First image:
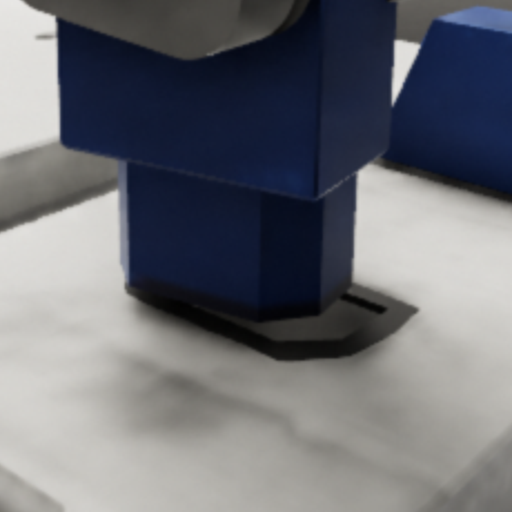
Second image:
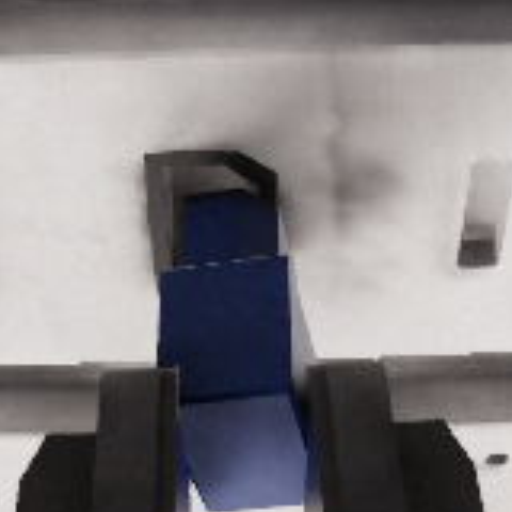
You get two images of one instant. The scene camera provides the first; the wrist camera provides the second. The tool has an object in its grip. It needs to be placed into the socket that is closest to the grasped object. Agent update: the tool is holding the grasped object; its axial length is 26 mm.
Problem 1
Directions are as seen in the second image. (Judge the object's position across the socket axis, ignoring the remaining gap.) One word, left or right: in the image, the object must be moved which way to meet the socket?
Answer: left
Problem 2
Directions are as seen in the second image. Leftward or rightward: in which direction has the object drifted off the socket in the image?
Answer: Rightward
